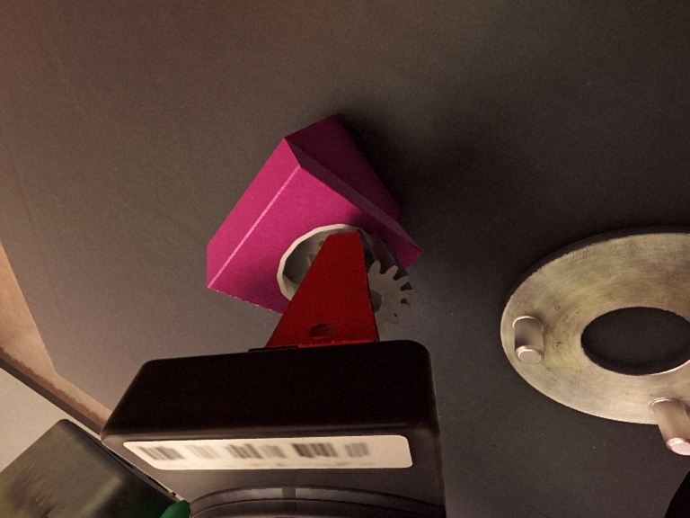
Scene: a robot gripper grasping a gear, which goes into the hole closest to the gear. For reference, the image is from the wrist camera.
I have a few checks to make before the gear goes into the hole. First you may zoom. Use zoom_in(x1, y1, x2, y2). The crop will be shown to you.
zoom_in(220, 150, 420, 350)
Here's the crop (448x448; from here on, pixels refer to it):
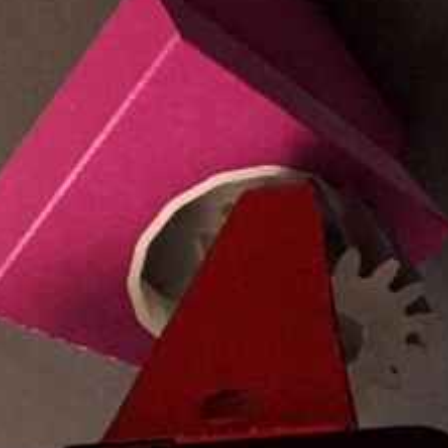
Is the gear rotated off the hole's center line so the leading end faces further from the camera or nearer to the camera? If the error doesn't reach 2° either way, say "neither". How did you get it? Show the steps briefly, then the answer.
If it were straight, the gear would be seen about 43° from end-on
It's seen about 39° from end-on
Its tail end leans 43 - 39 = 4° nearer to the camera, so its leading end points further from the camera
Final answer: further
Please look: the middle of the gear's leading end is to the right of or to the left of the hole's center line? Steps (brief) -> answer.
Leading end at (288, 266), hole at (248, 269)
Gap along the axis ≈ 4.6 mm
Pushed straight in, it lands at (281, 253)
Its miss has a component of 37.0 px to the right
Scale that way ≈ 4.75 px/mm
Offset = 37.0 / 4.75 = 7.8 mm
Final answer: right
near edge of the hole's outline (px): (206, 190)
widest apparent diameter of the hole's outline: 218 px
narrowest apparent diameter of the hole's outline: 163 px
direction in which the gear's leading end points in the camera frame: [-0.25, -0.54, 0.80]
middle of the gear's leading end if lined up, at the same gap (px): (254, 283)
